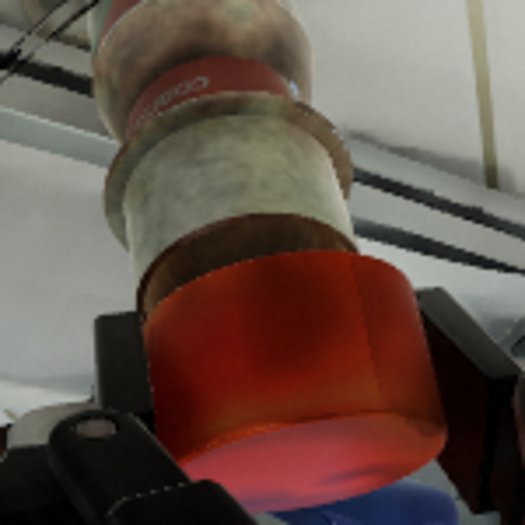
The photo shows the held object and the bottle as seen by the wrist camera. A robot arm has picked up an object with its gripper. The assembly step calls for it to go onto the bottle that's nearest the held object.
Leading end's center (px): (278, 320)
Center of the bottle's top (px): (251, 295)
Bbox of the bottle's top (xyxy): [134, 211, 364, 366]
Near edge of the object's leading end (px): (264, 254)
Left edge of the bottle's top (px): (137, 320)
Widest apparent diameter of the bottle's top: 233 px
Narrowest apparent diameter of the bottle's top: 149 px
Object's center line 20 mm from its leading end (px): (300, 441)
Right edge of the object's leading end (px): (413, 294)
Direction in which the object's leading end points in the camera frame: [-0.11, -0.86, 0.50]
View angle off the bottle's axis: 50.4 deg
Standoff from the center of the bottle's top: 8.7 mm
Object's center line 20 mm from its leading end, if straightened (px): (302, 427)
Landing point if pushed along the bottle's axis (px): (269, 278)
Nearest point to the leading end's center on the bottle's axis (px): (260, 337)
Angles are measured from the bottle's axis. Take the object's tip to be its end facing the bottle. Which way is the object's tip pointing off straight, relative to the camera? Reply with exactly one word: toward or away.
toward
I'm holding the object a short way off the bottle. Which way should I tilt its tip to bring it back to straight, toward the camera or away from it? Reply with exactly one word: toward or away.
away
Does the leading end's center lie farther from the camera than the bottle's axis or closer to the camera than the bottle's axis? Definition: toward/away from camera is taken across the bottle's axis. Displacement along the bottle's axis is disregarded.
Closer
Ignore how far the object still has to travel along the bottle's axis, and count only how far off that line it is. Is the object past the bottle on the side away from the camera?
No
